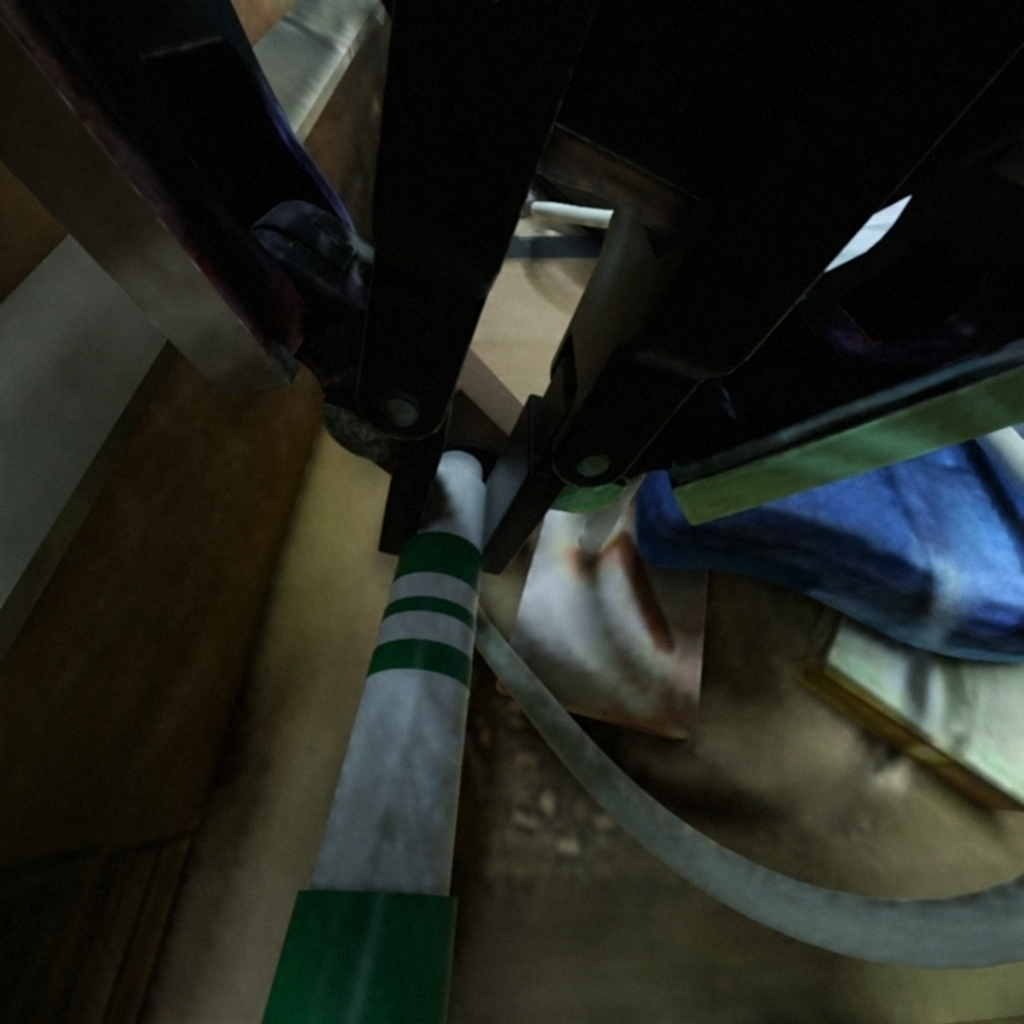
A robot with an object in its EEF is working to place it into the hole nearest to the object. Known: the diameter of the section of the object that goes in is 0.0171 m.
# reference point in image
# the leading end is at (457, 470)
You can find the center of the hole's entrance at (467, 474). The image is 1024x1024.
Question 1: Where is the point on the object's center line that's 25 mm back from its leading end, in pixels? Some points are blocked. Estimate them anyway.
(444, 543)

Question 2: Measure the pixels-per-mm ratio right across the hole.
3.7

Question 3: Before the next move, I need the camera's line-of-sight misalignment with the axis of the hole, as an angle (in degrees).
41

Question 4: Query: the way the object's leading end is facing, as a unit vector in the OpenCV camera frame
[0.03, -0.72, 0.70]

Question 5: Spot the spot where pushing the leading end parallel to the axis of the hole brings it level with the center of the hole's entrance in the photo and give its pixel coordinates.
(458, 466)

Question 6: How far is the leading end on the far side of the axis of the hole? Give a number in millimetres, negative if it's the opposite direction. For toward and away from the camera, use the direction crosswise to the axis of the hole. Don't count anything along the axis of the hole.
-2

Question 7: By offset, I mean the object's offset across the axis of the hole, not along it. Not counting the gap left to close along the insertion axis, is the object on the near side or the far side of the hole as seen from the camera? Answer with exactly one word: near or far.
near

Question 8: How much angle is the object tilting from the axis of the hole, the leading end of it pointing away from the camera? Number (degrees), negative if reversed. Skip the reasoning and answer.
0

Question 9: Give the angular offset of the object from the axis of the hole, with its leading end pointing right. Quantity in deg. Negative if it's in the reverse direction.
1
